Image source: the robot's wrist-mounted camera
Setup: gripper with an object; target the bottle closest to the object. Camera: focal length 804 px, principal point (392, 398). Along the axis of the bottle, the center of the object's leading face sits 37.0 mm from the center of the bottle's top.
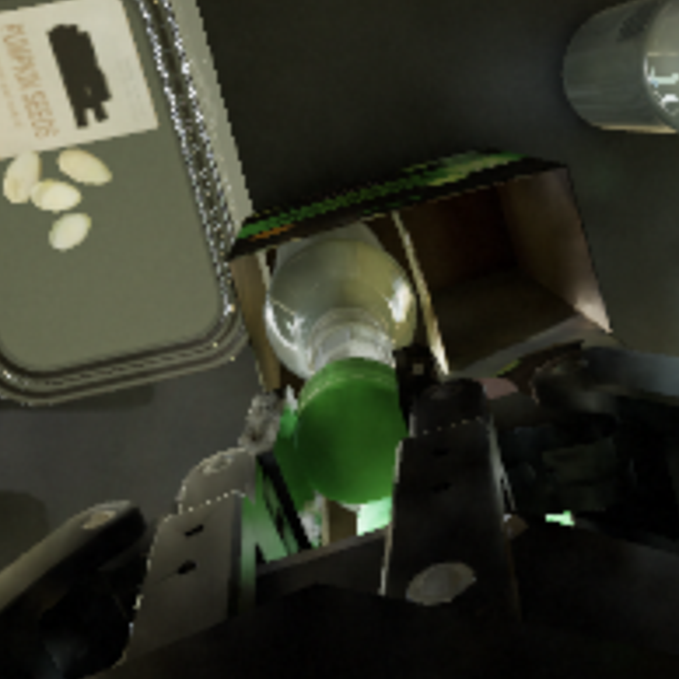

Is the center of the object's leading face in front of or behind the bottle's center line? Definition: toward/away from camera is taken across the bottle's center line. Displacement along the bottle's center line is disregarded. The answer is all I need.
In front

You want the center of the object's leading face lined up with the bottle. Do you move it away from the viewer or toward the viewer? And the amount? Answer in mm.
4.7 mm away

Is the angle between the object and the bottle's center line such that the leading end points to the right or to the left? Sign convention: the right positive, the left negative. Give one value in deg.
3.3

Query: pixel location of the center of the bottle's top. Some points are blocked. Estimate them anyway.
(355, 378)

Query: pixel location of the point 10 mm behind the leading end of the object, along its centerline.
(357, 432)

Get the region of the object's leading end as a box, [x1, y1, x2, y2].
[297, 356, 416, 467]

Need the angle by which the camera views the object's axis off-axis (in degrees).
21.4

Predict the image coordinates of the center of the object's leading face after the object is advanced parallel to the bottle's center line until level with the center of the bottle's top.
(346, 361)
